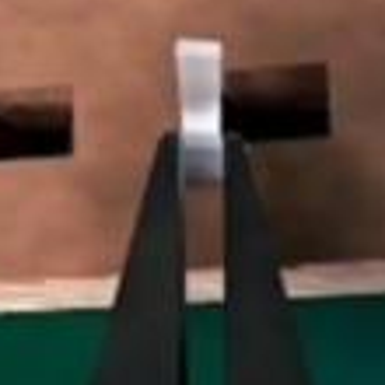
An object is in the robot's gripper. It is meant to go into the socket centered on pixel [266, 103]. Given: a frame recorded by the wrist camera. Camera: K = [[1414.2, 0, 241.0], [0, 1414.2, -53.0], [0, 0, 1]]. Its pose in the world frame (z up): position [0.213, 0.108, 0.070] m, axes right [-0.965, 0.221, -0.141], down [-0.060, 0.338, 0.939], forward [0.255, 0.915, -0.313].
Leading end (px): (203, 175)
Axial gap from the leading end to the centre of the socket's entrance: 4.4 mm
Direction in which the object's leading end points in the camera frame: [-0.01, 0.43, 0.90]
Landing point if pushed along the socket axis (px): (215, 185)
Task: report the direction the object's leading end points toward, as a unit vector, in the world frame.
[0.21, 0.97, 0.13]
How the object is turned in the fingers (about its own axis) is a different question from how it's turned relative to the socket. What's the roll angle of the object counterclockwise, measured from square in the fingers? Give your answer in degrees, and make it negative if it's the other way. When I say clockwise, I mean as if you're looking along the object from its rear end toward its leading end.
-5
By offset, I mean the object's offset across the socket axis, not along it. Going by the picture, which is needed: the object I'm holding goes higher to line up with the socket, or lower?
higher
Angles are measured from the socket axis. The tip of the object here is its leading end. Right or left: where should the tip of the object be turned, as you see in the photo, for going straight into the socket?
right
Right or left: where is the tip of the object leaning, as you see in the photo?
left
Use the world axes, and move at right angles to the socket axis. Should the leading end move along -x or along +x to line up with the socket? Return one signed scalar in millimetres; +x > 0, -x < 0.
-3.6
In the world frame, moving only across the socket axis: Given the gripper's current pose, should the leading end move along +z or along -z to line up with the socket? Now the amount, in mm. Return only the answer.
7.8 mm -z
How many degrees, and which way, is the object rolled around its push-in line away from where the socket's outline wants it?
5° clockwise.
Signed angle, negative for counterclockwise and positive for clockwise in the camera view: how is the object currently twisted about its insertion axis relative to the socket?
5°
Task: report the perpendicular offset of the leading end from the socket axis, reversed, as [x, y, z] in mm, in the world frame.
[-3.6, 0.0, -7.8]
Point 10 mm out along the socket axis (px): (242, 75)
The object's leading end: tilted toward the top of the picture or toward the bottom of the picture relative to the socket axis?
Down
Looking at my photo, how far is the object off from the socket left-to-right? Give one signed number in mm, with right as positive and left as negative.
-4.7 mm
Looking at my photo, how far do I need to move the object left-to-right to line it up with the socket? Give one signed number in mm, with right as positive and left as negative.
+4.7 mm
